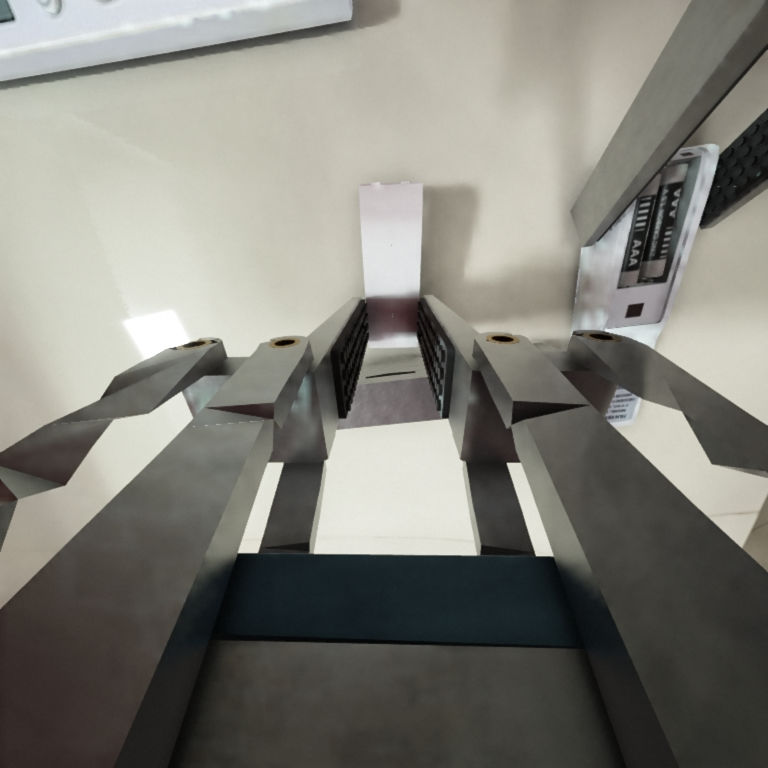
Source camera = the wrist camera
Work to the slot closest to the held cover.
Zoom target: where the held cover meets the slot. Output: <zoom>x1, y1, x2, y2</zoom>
<zoom>250, 120, 600, 470</zoom>
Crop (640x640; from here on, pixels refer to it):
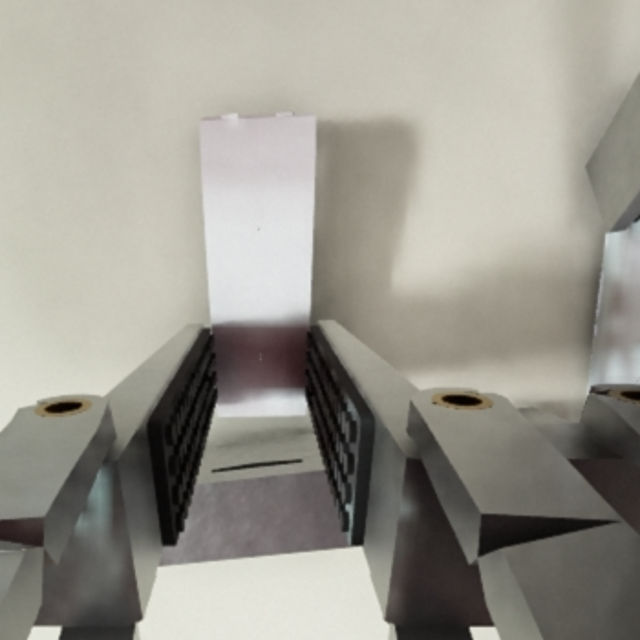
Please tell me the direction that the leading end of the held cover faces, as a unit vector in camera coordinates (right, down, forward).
[0.03, 0.88, 0.48]
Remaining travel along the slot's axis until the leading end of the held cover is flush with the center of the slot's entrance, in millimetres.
12.7 mm
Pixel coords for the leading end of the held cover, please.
(261, 415)
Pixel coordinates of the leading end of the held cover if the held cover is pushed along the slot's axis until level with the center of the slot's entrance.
(266, 457)
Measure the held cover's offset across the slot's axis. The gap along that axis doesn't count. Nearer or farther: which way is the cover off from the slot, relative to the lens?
Farther
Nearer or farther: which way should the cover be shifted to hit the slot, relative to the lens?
Nearer
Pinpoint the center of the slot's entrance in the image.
(256, 465)
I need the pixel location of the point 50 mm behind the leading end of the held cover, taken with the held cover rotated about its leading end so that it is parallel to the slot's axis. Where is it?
(236, 220)
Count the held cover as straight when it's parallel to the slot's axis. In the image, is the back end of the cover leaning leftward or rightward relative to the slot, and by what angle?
Rightward, 6°
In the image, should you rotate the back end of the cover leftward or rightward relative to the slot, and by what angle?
Leftward, 6°
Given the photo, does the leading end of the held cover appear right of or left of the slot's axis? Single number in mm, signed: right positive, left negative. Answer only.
3.3
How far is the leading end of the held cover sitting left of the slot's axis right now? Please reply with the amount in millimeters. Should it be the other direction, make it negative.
-3.3
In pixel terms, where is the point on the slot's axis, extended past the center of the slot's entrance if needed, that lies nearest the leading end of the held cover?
(250, 421)
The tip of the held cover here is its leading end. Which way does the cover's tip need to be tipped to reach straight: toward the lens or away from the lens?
Toward the lens, by 8°.
